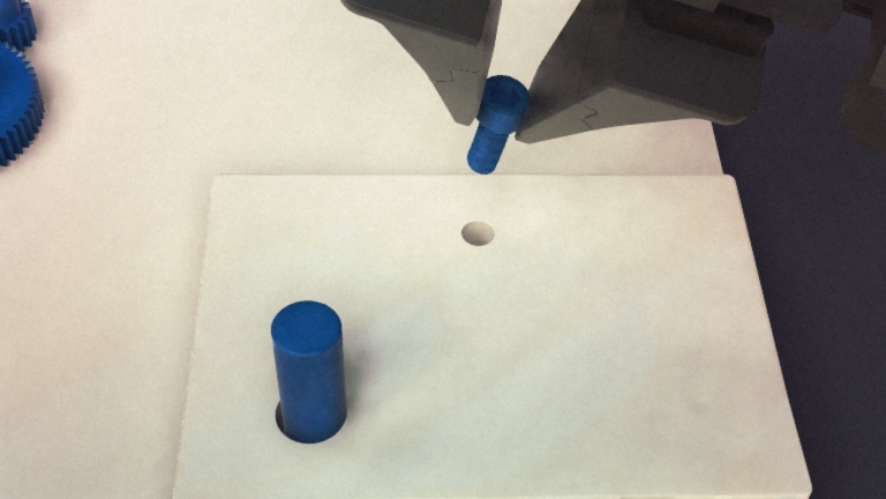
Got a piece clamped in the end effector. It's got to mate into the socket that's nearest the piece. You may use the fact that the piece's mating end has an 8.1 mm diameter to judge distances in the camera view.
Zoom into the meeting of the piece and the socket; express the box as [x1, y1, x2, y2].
[340, 50, 580, 290]
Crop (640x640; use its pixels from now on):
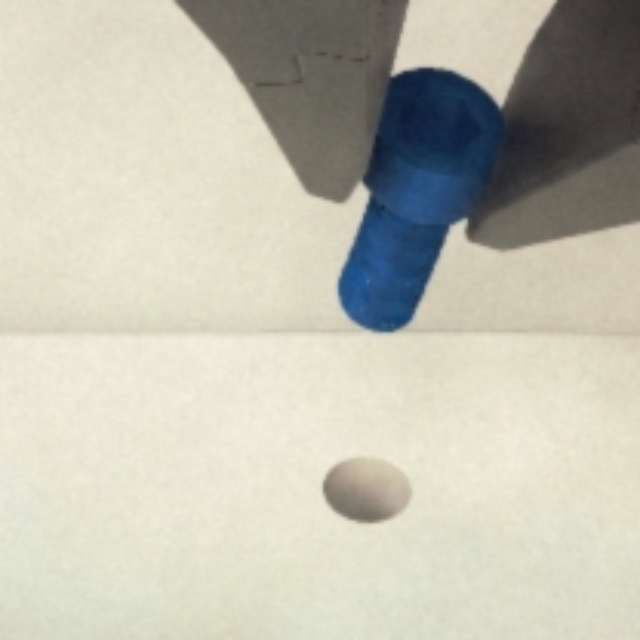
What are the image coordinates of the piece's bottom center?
(375, 299)
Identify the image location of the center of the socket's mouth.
(367, 488)
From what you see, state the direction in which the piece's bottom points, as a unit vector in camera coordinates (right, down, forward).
[-0.18, 0.52, 0.83]
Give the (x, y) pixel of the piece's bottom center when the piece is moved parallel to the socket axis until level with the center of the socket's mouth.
(359, 497)
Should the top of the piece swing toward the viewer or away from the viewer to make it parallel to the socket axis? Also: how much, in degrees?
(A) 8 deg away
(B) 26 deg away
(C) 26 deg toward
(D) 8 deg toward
A
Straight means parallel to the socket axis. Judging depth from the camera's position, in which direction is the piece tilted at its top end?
Toward the camera's position
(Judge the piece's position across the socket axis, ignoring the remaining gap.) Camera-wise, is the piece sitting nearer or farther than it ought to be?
nearer
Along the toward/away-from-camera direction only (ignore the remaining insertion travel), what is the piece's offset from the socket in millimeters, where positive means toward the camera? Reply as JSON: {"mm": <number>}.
{"mm": 1}
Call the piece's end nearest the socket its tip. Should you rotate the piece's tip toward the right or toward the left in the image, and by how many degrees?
Toward the right, 9°
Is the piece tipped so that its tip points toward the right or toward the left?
Its tip points toward the left.
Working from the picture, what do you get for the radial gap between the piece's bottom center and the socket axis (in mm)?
2 mm
